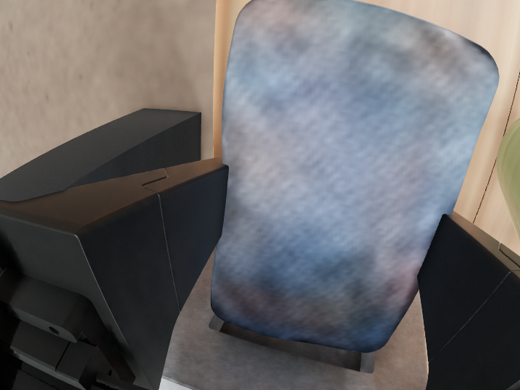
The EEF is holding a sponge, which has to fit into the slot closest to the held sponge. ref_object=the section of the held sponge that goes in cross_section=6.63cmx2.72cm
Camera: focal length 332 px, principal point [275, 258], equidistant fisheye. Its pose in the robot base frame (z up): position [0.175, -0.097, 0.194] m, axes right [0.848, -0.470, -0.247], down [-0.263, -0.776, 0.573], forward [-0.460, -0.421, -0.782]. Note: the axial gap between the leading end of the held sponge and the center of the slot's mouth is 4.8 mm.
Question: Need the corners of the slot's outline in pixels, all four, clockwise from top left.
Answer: [231, 283], [376, 323], [373, 375], [206, 328]
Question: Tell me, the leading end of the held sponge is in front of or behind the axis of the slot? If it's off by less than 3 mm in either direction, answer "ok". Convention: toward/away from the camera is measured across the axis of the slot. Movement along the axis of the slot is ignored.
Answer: ok
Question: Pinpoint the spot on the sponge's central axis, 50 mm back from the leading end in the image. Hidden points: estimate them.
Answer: [329, 206]
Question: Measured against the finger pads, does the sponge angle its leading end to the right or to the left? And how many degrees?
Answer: Left, 0.3°
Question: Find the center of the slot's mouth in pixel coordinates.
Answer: [297, 327]
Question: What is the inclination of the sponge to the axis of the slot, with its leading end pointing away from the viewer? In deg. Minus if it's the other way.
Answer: -2.8
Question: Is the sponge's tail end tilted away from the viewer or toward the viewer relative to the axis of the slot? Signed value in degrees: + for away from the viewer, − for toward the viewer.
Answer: 2.8
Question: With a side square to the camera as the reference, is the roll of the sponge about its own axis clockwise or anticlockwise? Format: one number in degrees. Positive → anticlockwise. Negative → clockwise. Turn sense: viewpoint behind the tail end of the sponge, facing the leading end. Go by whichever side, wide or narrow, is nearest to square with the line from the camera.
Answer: 4.9
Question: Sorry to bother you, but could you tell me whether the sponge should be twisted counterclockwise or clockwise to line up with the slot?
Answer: Clockwise
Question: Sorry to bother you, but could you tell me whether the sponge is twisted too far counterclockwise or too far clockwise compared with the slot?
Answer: Counterclockwise
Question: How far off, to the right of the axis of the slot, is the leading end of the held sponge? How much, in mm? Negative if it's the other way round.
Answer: 0
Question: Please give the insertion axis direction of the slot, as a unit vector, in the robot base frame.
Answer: [-0.61, -0.79, 0.00]
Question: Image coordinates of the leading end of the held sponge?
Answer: [299, 319]
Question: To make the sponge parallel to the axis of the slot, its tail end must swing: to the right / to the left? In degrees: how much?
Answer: Right, 0.7°
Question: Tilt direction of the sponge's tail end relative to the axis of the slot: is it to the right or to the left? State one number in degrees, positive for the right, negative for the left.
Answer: -0.7
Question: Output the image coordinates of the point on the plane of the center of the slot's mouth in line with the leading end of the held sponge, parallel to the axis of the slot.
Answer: [296, 327]
